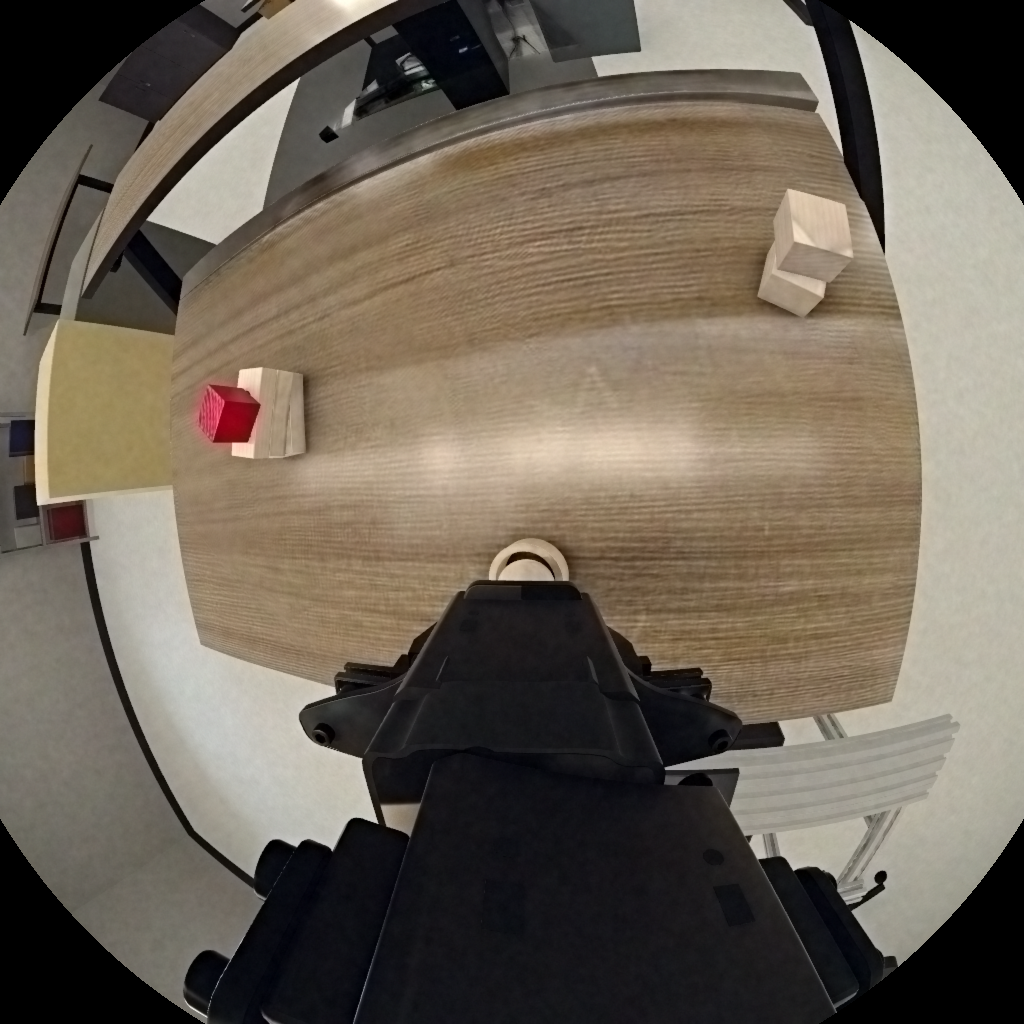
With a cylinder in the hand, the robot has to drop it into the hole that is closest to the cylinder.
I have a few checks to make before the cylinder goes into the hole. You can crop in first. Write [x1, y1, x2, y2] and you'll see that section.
[470, 510, 600, 640]
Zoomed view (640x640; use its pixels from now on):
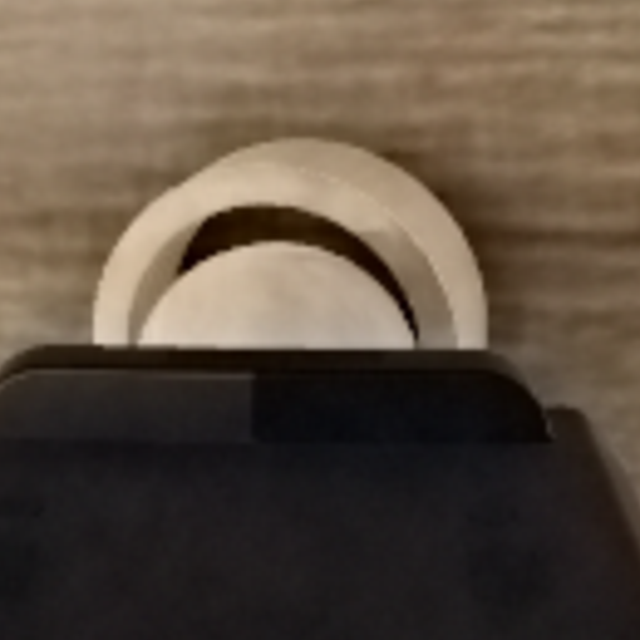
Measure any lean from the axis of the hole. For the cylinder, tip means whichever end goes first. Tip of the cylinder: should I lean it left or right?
Right.
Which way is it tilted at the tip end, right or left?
left
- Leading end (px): [276, 380]
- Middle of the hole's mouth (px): [271, 352]
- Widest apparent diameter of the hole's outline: 302 px
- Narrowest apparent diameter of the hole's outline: 277 px
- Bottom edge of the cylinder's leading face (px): [275, 514]
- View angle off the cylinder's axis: 16°
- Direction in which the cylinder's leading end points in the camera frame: [0.04, -0.10, 0.99]
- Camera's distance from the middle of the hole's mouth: 21.7 cm
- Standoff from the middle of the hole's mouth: 7 mm
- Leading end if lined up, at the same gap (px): [252, 371]
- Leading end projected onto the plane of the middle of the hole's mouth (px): [295, 361]
